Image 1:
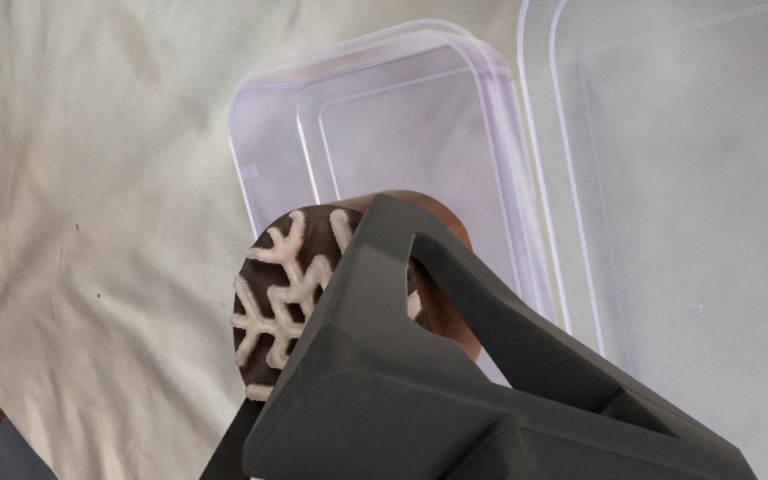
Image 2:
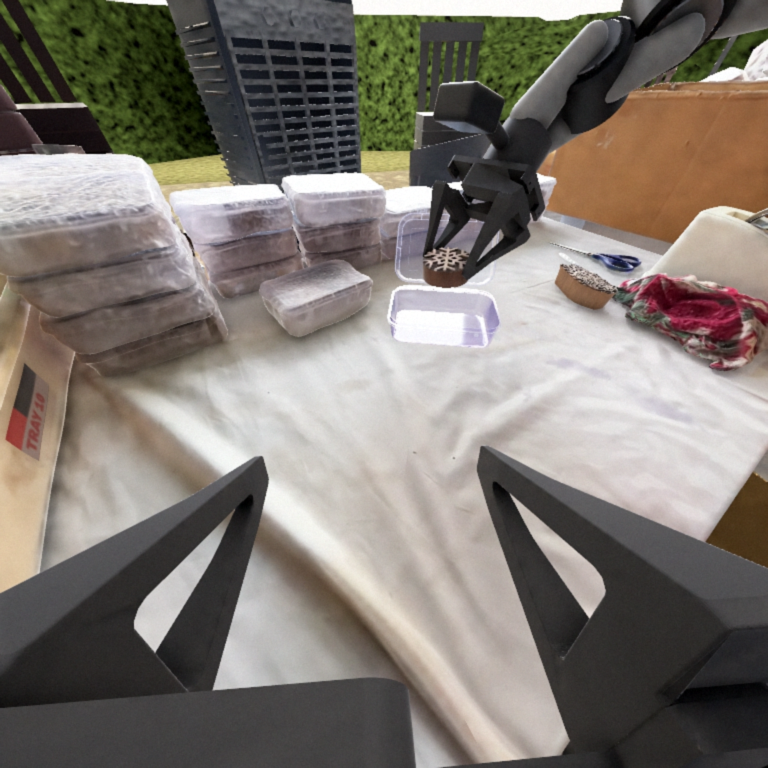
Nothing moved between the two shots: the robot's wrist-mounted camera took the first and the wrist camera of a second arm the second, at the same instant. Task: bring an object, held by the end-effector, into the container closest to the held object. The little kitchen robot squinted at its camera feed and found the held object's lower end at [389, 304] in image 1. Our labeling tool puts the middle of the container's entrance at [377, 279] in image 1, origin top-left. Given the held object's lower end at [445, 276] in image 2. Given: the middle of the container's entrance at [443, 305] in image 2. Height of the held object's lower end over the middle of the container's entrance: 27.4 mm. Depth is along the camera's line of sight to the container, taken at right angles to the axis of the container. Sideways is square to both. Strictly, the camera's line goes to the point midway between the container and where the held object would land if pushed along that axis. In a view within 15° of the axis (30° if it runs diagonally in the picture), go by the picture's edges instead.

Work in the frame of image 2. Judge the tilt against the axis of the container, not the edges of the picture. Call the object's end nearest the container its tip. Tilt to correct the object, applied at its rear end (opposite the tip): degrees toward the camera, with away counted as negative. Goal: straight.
-4°
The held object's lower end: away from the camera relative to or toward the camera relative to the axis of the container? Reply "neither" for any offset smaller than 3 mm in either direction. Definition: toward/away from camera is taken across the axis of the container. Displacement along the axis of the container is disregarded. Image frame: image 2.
away
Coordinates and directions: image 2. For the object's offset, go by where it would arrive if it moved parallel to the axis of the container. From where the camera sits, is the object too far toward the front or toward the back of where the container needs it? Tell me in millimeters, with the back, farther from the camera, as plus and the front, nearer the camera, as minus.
+20.6 mm
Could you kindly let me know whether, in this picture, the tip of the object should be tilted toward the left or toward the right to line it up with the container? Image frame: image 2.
The tip should be tilted toward the left.
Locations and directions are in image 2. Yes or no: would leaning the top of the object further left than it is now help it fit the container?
no
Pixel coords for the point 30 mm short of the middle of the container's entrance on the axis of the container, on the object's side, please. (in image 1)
[319, 316]
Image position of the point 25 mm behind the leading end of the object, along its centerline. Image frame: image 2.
[445, 256]
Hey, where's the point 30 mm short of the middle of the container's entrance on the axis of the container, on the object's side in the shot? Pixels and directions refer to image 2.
[447, 283]
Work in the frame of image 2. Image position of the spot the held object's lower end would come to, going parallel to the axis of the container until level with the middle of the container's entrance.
[441, 296]
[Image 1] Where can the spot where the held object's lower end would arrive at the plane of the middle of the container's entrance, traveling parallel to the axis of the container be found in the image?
[438, 269]
